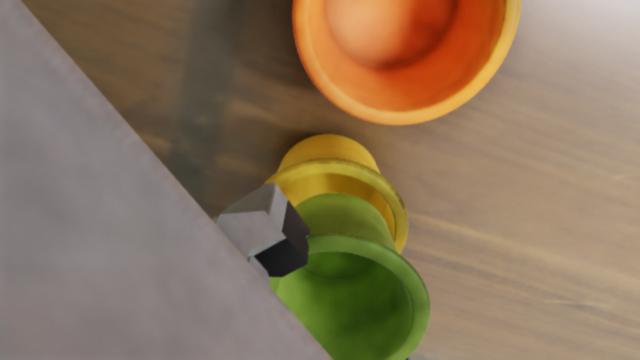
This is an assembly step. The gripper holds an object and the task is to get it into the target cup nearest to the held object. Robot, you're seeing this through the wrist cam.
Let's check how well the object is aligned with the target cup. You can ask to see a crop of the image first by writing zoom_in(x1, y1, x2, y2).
zoom_in(200, 70, 480, 350)
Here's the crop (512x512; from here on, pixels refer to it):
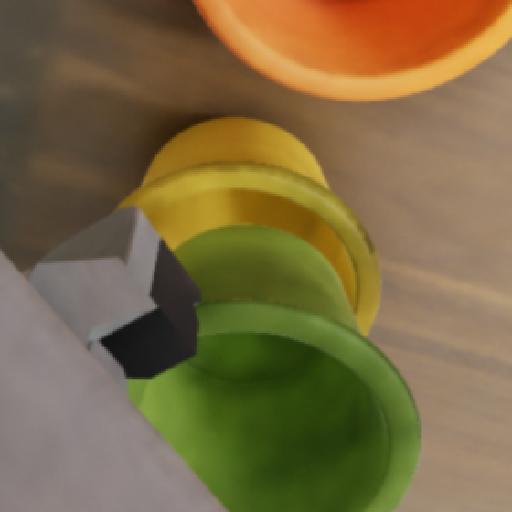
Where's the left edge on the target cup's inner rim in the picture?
(109, 297)
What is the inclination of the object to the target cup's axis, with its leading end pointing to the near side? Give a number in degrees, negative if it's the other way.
-4
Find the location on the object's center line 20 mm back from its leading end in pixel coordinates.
(244, 376)
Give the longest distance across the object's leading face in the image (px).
198
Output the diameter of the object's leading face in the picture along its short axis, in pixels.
166
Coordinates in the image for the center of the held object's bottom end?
(245, 308)
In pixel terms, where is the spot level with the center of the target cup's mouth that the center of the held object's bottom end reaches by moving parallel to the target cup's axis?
(245, 297)
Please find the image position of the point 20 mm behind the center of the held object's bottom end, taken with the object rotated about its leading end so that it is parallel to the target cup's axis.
(246, 383)
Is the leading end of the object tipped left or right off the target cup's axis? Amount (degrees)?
1° right
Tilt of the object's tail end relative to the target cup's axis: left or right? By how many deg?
1° left
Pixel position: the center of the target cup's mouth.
(233, 298)
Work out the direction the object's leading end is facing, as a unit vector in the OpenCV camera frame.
[0.04, -0.43, 0.90]
